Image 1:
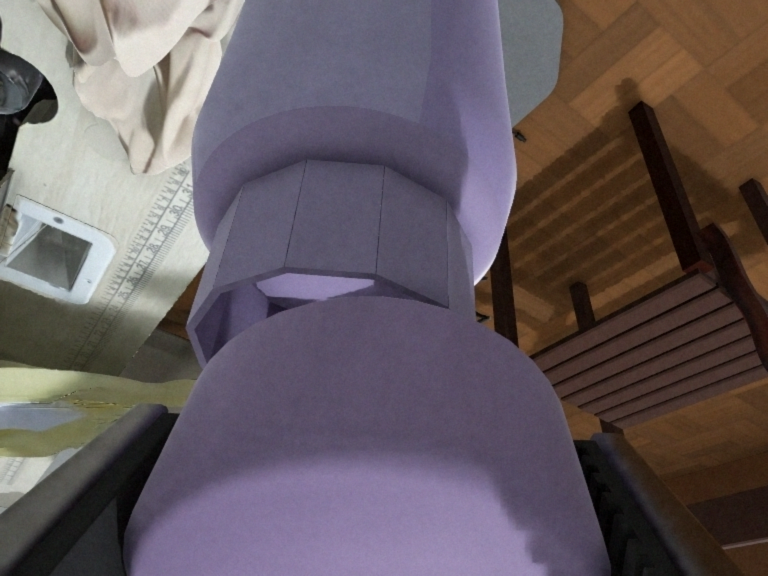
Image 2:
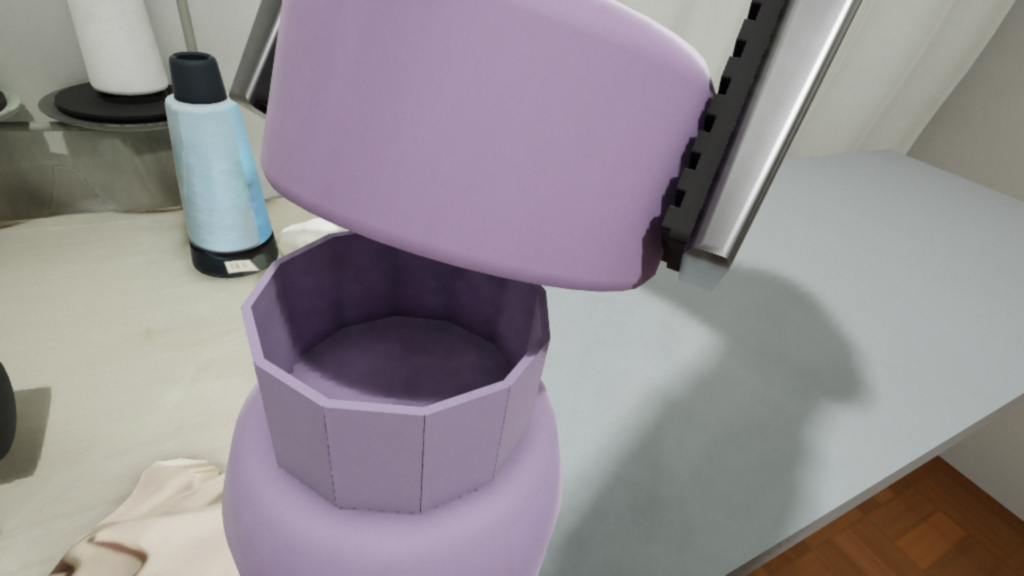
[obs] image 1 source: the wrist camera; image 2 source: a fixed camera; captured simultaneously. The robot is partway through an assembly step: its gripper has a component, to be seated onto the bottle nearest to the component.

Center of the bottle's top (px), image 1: [332, 358]
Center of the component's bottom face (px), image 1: [375, 447]
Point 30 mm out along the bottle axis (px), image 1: [309, 541]
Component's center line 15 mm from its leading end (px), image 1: [368, 536]
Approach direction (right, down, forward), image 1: [0.05, -0.79, 0.62]
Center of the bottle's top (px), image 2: [406, 298]
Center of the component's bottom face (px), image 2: [467, 217]
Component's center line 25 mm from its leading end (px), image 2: [516, 38]
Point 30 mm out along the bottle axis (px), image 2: [408, 119]
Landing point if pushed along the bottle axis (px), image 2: [459, 307]
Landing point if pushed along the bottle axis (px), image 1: [381, 351]
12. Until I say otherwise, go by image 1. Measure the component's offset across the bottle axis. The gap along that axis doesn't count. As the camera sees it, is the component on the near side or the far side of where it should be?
the near side
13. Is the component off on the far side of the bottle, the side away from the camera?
No
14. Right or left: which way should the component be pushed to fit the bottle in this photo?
It should be pushed to the left.
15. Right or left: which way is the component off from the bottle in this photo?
It's off to the right.
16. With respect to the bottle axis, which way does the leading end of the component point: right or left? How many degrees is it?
Right, 1°
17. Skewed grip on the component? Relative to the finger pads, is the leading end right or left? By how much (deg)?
Left, 1°
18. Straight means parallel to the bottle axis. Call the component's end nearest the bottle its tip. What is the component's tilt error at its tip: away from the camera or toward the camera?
The tip is off by 20° away from the camera.
